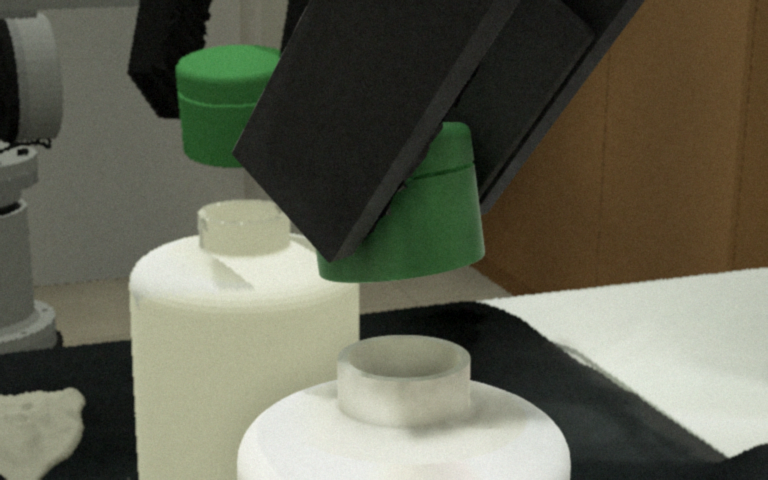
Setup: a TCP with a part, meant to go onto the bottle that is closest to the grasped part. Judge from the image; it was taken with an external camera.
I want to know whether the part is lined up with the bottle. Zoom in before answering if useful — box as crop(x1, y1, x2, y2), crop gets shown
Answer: crop(270, 100, 540, 370)
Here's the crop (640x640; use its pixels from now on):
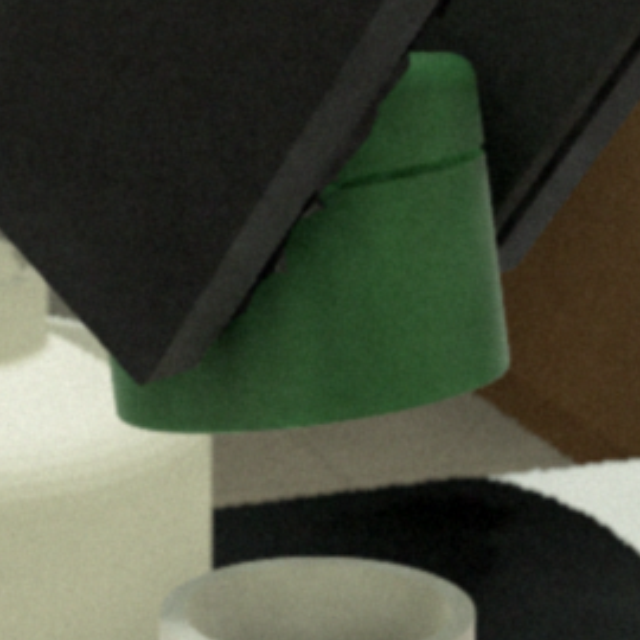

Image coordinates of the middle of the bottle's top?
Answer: (316, 607)

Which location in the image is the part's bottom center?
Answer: (313, 390)

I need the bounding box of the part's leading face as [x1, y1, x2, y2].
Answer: [116, 350, 508, 435]

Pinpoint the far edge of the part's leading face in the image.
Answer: (316, 358)

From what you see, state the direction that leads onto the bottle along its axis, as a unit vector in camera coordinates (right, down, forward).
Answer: [0.00, 0.96, 0.27]

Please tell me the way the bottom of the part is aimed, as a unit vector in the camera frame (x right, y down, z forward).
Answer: [0.13, 0.98, 0.15]

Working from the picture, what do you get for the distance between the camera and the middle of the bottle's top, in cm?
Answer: 23.7 cm

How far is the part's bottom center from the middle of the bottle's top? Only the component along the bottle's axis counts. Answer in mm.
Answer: 19 mm

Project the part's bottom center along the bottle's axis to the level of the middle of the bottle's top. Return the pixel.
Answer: (311, 608)

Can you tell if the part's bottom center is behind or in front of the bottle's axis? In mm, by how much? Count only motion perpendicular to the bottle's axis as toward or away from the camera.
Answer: 0 mm

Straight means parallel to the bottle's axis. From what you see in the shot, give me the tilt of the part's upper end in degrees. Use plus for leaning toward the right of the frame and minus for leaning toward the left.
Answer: -8°

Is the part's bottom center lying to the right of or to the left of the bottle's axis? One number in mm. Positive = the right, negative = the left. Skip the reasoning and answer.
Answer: 0

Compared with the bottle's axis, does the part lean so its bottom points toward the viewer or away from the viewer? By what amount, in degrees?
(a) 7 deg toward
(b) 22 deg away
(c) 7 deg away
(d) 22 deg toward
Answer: a
